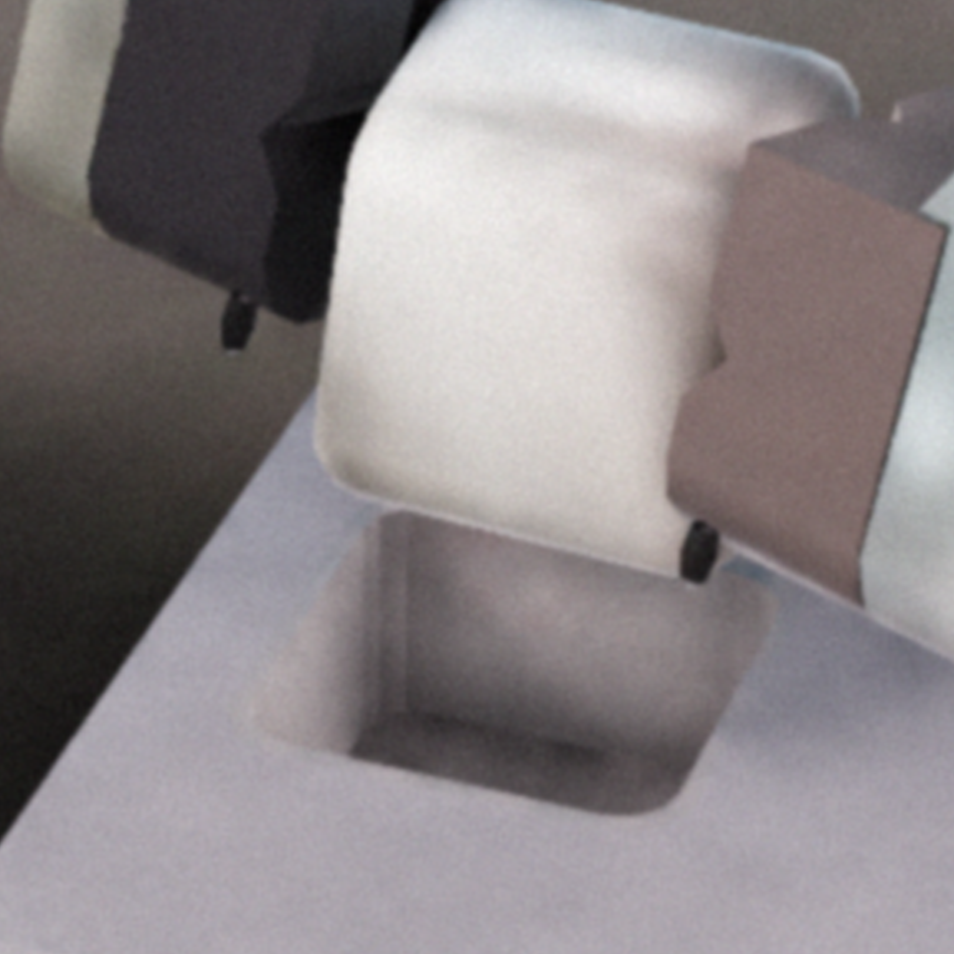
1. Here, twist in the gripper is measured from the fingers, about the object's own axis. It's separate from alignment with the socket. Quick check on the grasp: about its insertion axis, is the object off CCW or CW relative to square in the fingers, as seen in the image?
CCW
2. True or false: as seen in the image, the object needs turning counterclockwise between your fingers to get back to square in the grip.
False
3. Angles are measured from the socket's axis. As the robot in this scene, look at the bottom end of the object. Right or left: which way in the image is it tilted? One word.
left
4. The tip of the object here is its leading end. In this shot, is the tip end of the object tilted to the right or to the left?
It's tilted to the left.
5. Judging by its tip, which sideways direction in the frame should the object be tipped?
Right
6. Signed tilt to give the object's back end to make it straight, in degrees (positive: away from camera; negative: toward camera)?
-3°
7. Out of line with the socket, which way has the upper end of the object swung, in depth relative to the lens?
Away from the lens
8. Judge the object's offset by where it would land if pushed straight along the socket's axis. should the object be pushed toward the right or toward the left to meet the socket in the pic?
toward the left
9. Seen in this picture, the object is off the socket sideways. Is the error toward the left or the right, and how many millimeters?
Toward the right, 1.6 mm
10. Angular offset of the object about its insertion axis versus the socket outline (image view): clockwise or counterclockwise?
counterclockwise
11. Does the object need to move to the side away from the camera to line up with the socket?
Yes
